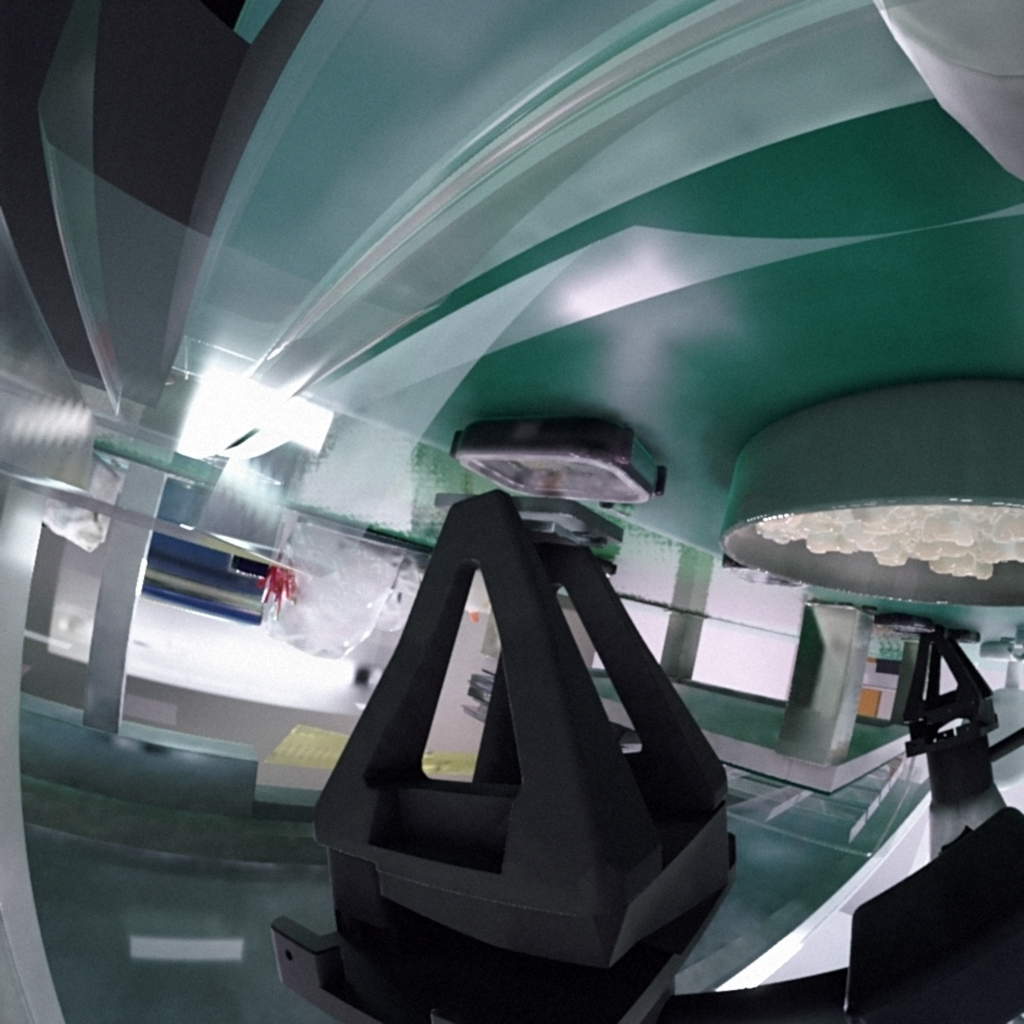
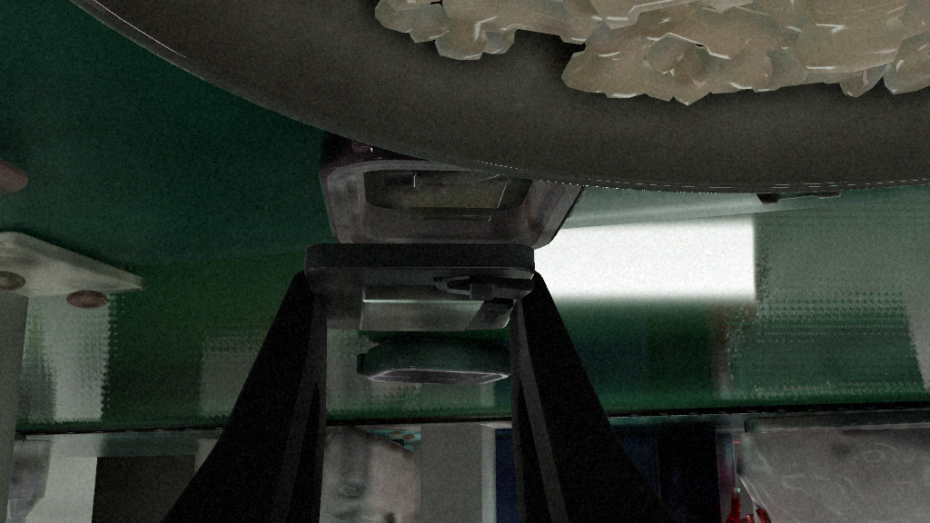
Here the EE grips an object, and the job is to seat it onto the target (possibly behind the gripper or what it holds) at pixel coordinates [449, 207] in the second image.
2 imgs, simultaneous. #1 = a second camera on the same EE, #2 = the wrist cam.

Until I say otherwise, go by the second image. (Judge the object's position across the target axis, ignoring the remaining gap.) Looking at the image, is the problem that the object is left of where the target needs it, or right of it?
It's left of it.
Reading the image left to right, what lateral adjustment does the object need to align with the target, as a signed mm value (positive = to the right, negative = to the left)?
+4.5 mm
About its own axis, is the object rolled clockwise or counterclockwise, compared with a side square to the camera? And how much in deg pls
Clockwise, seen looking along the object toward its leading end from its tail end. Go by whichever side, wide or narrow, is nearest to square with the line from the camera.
1° clockwise
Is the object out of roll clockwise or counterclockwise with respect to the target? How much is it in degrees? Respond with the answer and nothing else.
1° counterclockwise
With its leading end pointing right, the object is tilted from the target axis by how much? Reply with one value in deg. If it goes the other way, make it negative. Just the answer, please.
-1
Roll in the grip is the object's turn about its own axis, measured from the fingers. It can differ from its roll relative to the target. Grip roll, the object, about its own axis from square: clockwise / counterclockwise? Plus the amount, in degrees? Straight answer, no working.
1° clockwise
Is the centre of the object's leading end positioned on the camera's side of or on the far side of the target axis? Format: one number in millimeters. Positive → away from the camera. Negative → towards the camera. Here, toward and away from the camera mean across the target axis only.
1.5
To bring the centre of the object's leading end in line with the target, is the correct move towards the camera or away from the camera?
Towards
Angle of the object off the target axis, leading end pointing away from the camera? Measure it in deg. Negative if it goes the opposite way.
1
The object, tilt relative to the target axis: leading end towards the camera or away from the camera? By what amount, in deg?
1° away
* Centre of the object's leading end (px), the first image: (530, 512)
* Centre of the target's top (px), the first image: (554, 475)
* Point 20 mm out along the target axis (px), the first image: (538, 555)
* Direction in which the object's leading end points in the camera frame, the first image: [0.19, -0.97, 0.18]
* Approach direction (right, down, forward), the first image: [0.21, -0.96, 0.17]
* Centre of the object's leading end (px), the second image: (417, 281)
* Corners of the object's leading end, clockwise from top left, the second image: (302, 242), (537, 243), (504, 309), (325, 310)
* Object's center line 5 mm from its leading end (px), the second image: (418, 315)
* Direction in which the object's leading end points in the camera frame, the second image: [-0.02, -0.96, 0.27]
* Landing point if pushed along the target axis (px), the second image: (418, 210)
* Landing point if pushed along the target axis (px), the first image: (539, 469)
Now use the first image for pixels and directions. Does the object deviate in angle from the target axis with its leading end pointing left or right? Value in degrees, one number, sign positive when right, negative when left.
-1
